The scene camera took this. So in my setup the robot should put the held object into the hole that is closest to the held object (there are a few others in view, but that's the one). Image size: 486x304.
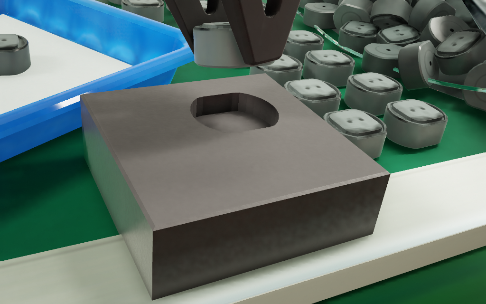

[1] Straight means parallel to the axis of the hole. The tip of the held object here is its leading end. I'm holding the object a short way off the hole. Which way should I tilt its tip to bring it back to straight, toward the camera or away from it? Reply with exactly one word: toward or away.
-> away
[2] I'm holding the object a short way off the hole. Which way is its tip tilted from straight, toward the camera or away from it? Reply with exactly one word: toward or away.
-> toward
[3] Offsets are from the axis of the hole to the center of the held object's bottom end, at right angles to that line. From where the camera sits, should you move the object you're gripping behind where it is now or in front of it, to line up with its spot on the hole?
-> Behind
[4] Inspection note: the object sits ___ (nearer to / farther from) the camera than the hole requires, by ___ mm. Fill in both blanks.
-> Nearer to, 1.3 mm
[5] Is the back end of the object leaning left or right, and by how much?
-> Left, 7°
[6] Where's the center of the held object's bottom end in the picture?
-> (235, 64)
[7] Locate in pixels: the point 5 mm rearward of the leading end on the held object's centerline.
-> (234, 49)
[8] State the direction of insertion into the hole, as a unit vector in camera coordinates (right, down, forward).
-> [-0.10, 0.85, 0.52]
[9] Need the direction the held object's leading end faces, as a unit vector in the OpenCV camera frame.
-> [0.01, 0.96, 0.29]
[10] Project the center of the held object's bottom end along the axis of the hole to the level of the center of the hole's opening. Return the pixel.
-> (230, 112)
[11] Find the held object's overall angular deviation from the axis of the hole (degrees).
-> 16 degrees
